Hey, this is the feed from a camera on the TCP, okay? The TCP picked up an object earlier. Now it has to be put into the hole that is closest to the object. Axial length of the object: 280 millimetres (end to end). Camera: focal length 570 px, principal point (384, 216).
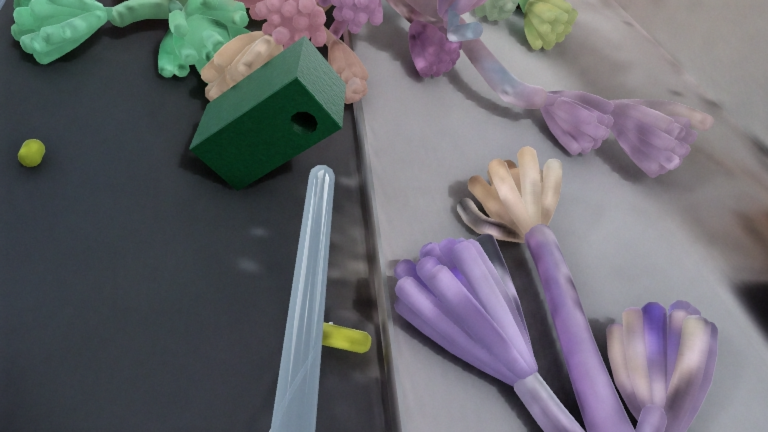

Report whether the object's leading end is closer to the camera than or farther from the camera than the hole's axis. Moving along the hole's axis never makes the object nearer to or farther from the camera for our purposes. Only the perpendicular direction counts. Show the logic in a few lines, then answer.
Leading end at (322, 171), hole at (303, 123)
Gap along the axis ≈ 19.4 mm
Pushed straight in, it lands at (327, 130)
Its miss has a component of 3.8 px farther from the camera
Scale that way ≈ 2.81 px/mm
Offset = 3.8 / 2.81 = 1.4 mm
Answer: Farther
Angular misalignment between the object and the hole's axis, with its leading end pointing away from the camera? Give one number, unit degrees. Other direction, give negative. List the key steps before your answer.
Leading end at (322, 171)
50 mm back along its center line: (308, 296)
If it were straight, that would be at (304, 322)
The difference has a component of 23.8 px closer to the camera
At about 3.02 px/mm, that's 23.8 / 3.02 = 7.9 mm
Its back end leans asin(7.9 / 50) = 9° that way, so its leading end points farther from the camera
Answer: 9
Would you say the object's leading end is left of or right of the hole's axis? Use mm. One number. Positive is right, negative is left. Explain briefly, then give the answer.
Leading end at (322, 171), hole at (303, 123)
Gap along the axis ≈ 19.4 mm
Pushed straight in, it lands at (327, 130)
Its miss has a component of 24.5 px right
Scale that way ≈ 3.42 px/mm
Offset = 24.5 / 3.42 = 7.2 mm
Answer: 7.2
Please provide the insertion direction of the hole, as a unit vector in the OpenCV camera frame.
[0.00, -0.68, 0.73]
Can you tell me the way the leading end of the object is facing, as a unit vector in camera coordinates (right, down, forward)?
[-0.03, -0.56, 0.83]
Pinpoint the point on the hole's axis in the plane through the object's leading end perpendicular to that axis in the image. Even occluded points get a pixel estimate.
(296, 163)
